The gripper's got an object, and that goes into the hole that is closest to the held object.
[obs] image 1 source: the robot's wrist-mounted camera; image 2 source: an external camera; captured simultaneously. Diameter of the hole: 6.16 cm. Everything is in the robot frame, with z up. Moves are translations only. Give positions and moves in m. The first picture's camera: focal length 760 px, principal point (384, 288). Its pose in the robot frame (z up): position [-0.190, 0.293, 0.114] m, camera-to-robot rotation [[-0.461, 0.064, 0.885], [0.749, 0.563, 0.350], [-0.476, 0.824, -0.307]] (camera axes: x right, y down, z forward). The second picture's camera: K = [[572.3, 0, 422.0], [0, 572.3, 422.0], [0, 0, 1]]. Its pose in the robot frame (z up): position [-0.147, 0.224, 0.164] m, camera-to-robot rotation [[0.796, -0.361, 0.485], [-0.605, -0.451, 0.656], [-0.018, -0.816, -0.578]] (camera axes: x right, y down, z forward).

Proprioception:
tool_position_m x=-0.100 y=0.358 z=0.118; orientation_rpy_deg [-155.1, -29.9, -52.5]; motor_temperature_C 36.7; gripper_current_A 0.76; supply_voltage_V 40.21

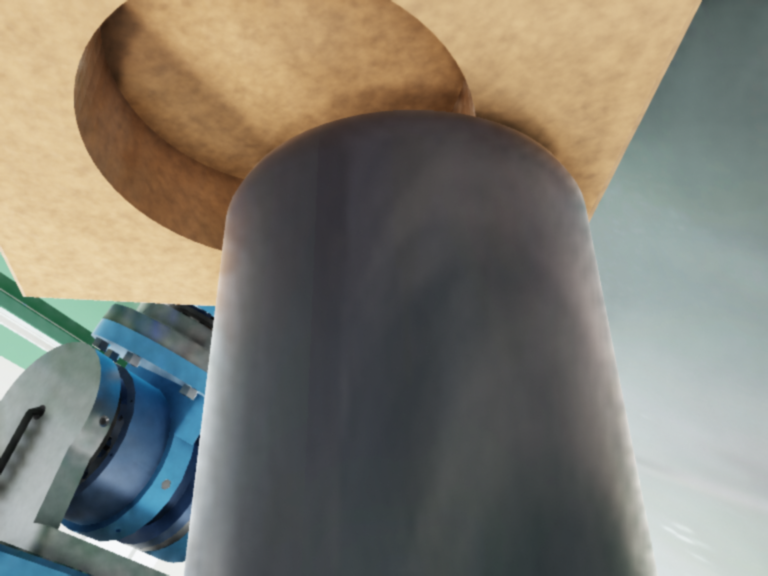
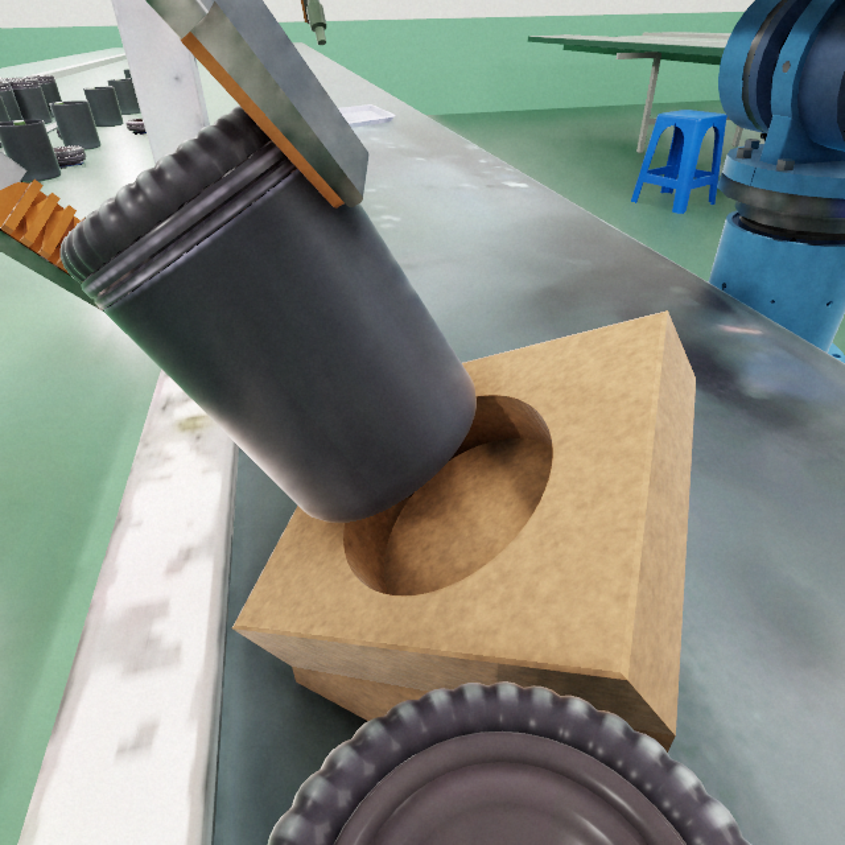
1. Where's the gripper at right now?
x=-0.100 y=0.358 z=0.118
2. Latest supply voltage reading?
40.21 V
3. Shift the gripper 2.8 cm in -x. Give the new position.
x=-0.128 y=0.358 z=0.118
